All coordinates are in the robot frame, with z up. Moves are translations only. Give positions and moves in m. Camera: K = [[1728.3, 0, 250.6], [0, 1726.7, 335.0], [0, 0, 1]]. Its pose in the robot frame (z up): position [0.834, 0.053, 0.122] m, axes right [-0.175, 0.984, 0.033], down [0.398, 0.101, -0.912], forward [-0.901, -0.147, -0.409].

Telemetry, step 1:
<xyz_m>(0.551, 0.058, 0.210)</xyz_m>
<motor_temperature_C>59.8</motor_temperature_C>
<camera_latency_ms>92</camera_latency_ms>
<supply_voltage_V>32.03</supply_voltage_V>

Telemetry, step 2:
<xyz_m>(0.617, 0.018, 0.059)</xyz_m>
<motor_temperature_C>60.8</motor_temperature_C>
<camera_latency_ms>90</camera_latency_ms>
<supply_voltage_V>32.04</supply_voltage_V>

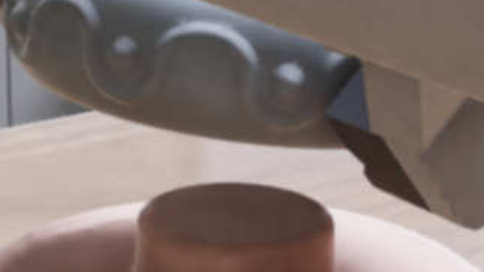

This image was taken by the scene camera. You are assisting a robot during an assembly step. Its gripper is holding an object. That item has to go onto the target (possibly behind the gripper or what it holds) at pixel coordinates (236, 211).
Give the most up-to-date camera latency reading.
90 ms
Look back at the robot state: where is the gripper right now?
(0.617, 0.018, 0.059)
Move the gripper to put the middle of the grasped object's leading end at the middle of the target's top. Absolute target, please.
(0.621, 0.019, 0.045)
